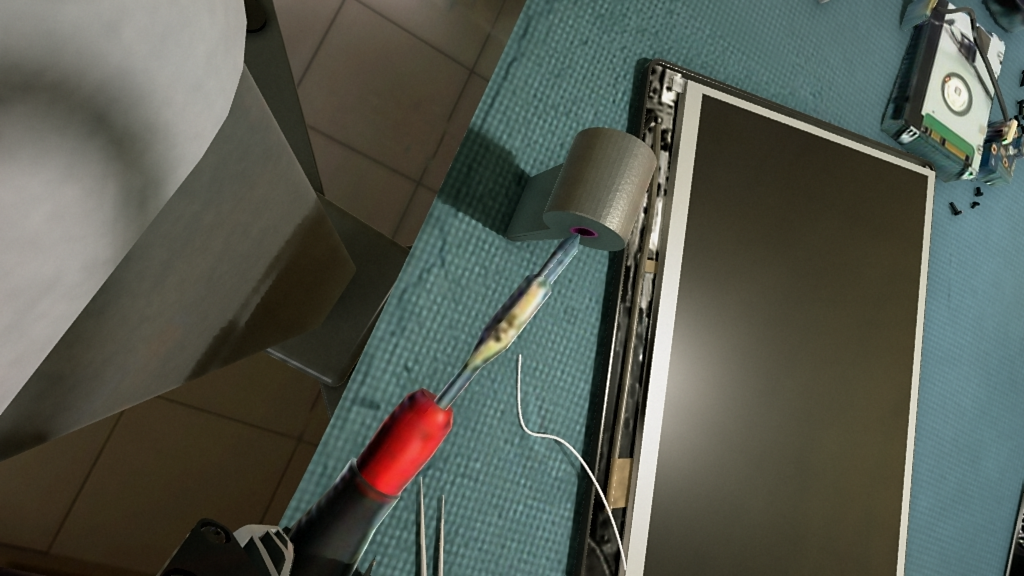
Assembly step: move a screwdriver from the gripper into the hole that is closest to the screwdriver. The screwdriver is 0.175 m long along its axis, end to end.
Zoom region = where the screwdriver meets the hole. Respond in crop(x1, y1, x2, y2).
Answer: crop(490, 190, 620, 320)
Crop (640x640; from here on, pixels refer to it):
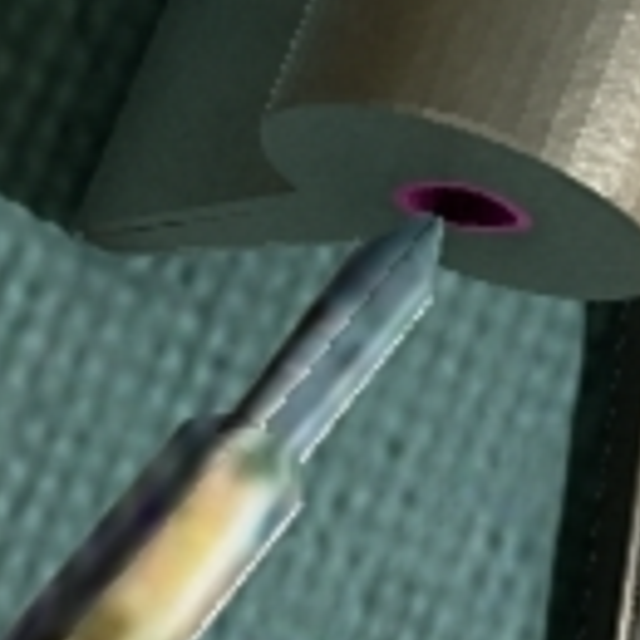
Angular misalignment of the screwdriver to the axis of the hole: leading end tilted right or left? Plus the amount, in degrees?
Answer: 15° right
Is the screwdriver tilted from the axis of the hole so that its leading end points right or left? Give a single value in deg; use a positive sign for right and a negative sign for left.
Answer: +15
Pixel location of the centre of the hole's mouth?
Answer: [458, 207]
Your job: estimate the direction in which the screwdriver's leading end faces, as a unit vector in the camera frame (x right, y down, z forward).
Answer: [0.59, -0.80, 0.07]
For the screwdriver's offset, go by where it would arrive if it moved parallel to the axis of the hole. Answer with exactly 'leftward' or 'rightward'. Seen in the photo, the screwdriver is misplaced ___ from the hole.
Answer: leftward
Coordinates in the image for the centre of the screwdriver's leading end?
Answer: [433, 215]
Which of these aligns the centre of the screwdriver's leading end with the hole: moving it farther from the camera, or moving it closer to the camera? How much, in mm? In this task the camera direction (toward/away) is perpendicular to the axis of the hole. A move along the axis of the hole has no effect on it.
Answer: 3.7 mm farther
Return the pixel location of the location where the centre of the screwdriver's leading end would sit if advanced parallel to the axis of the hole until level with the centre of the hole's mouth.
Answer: [445, 184]
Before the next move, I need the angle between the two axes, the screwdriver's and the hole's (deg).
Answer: 15
